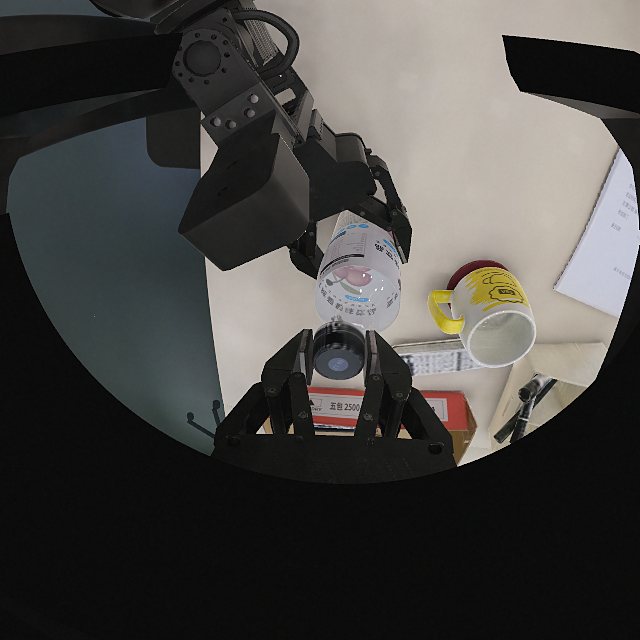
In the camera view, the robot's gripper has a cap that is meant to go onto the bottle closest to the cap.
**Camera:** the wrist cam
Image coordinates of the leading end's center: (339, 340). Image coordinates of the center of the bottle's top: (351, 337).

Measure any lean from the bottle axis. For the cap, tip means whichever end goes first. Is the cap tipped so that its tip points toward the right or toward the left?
Its tip points toward the left.
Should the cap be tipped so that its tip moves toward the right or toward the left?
Its tip should move toward the right.
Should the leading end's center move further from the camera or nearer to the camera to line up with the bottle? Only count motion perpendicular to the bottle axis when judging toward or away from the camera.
Further
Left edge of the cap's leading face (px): (313, 337)
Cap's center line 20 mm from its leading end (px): (338, 364)
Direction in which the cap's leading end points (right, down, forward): [0.08, -0.65, 0.76]
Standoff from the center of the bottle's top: 9.5 mm
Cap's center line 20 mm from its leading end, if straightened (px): (335, 363)
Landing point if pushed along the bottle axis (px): (341, 330)
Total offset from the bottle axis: 8.9 mm
